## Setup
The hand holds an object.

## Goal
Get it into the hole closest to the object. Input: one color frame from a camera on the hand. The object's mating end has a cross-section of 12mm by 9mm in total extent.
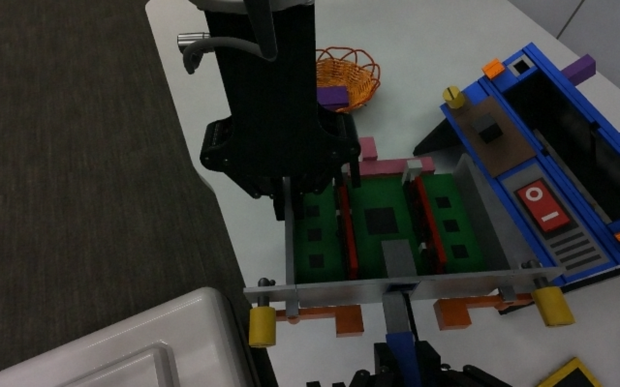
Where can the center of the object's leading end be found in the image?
(392, 293)

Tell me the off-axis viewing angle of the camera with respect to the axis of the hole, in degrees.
73 degrees

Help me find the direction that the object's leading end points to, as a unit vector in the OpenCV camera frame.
[-0.04, -0.82, 0.58]

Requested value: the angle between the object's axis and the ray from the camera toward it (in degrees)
73 degrees

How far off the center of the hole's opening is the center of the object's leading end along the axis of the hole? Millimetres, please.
2.6 mm

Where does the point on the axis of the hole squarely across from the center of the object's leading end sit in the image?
(403, 292)

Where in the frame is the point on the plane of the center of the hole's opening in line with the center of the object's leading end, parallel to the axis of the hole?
(391, 289)

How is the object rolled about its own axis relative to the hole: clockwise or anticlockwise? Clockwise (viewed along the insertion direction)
Anticlockwise

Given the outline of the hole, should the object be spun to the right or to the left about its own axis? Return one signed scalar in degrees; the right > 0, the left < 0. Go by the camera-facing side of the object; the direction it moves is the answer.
20

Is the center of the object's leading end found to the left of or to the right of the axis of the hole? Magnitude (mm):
Left, 6.3 mm

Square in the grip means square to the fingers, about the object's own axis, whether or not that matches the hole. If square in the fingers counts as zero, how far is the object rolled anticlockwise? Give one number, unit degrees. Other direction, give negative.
20

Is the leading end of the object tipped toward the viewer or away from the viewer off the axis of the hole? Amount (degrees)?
Away, 1 degree

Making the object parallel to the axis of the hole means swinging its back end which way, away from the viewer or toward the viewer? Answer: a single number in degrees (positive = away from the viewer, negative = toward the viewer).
1
